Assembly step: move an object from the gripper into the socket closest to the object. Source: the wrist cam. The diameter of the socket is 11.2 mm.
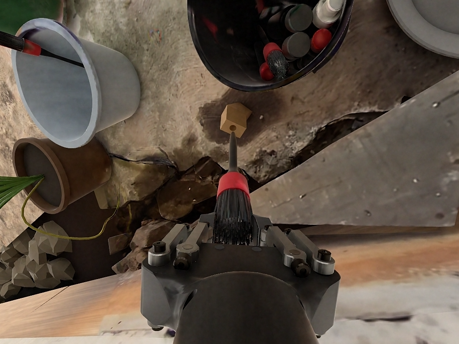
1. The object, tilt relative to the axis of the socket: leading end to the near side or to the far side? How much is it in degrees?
Far side, 12.0°

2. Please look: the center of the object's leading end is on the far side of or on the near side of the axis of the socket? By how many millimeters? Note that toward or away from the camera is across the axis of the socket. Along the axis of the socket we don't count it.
Near side, 2.7 mm

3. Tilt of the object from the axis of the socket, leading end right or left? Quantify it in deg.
Left, 0.8°

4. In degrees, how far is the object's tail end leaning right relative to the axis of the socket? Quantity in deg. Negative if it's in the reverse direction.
0.8

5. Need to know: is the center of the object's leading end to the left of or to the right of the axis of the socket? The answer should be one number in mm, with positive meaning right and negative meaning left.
0.3
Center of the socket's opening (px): (232, 128)
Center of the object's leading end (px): (232, 132)
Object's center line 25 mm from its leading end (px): (233, 139)
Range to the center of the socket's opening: 41.6 cm

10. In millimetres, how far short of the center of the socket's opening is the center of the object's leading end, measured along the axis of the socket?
Unclear from this far: about 0 to 24 mm. A closer look would settle it.
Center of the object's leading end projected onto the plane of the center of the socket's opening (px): (233, 126)
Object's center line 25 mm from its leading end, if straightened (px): (232, 142)
